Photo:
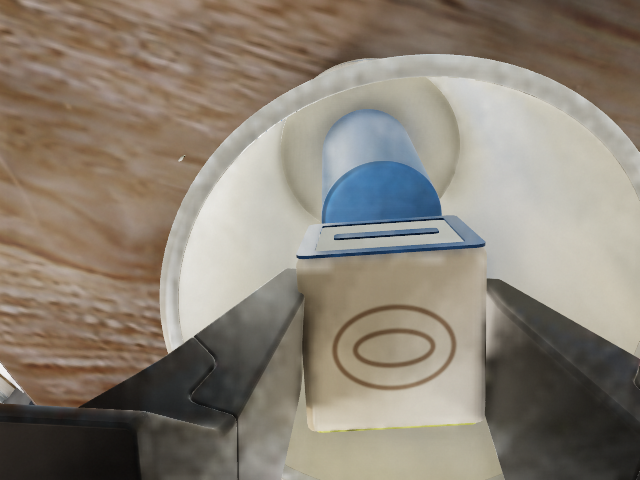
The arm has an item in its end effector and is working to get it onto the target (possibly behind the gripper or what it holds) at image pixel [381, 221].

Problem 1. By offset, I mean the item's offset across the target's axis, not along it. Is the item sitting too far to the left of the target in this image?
Yes
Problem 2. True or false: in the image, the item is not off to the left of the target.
False
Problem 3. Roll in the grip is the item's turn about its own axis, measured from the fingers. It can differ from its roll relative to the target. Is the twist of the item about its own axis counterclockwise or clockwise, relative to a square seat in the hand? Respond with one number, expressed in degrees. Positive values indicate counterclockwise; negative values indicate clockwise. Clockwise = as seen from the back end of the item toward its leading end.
6
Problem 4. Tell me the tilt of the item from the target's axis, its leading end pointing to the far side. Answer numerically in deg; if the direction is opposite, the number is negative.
10
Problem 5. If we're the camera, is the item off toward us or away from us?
away from us
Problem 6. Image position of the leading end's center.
(384, 292)
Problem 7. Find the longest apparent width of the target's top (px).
121
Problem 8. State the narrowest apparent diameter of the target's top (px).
112
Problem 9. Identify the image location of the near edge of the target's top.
(369, 163)
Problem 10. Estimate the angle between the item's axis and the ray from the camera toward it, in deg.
20
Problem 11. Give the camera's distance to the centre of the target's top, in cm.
14.8 cm
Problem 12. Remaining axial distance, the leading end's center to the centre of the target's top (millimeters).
28 mm
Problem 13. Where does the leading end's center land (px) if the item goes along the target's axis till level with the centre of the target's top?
(373, 237)
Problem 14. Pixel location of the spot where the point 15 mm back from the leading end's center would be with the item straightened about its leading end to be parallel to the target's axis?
(392, 332)
